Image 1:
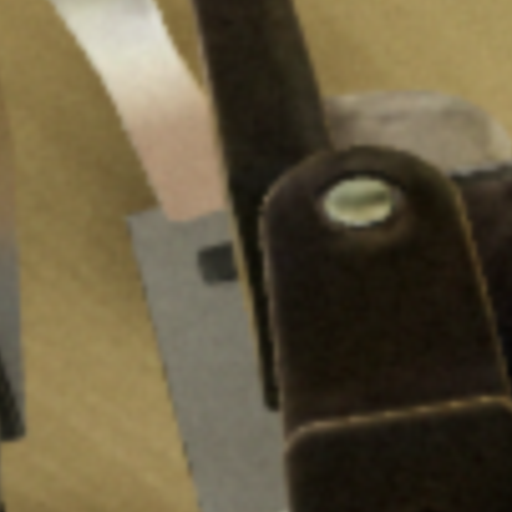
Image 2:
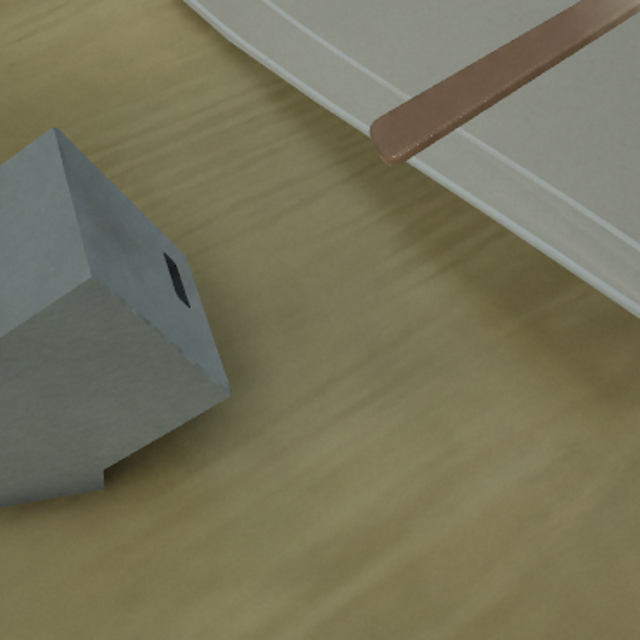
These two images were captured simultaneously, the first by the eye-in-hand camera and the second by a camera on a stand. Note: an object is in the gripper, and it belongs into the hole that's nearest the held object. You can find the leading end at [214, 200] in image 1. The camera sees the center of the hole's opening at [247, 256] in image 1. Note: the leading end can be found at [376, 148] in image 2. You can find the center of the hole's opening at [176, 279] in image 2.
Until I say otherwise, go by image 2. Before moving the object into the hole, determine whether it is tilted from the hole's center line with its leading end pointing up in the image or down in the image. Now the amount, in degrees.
Up, 1 deg
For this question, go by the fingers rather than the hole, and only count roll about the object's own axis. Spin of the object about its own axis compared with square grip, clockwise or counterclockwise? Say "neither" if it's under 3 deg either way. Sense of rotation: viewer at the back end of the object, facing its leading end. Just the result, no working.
Counterclockwise
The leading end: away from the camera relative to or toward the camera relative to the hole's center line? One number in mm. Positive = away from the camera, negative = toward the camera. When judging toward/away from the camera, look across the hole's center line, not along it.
-2
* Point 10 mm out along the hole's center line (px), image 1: [239, 244]
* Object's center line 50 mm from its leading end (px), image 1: [151, 88]
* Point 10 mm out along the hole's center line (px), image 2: [214, 255]
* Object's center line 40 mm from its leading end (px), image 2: [569, 31]
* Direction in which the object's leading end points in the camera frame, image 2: [-0.83, 0.46, 0.33]
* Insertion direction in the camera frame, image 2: [-0.81, 0.48, 0.34]
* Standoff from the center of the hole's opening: 49 mm
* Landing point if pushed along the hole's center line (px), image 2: [173, 278]
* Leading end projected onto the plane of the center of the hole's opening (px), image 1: [257, 266]
